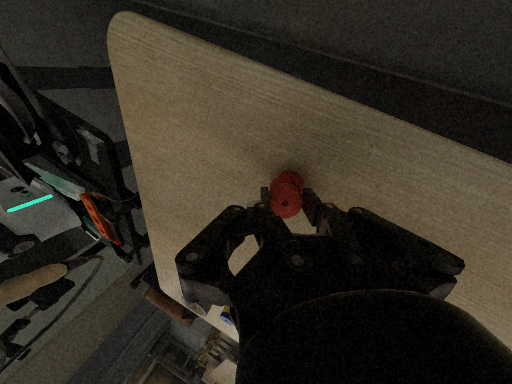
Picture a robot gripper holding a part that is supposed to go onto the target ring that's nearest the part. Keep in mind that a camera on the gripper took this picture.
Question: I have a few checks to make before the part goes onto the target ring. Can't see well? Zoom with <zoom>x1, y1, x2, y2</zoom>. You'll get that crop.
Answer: <zoom>240, 150, 340, 250</zoom>
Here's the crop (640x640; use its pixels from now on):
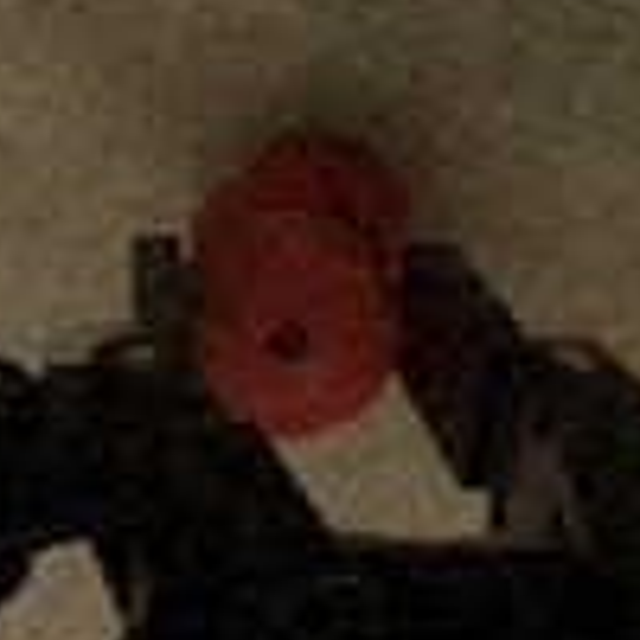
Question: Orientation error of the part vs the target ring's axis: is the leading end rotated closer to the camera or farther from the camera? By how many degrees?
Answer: 21.6 degrees farther
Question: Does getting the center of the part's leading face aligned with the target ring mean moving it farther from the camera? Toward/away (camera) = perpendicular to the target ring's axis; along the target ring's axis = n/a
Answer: Yes
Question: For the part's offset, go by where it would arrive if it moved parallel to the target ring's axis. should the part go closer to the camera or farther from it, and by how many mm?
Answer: farther from the camera, 2.1 mm
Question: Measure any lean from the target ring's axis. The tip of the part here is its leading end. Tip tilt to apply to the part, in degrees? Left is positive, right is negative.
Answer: -18.4°
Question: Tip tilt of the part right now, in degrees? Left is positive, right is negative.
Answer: +18.4°
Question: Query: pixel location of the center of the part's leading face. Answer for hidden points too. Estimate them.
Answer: (276, 316)
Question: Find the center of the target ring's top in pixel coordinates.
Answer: (285, 263)
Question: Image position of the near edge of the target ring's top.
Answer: (325, 182)
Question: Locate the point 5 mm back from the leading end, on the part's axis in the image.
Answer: (282, 328)
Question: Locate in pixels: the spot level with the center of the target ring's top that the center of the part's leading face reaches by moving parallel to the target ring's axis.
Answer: (303, 260)
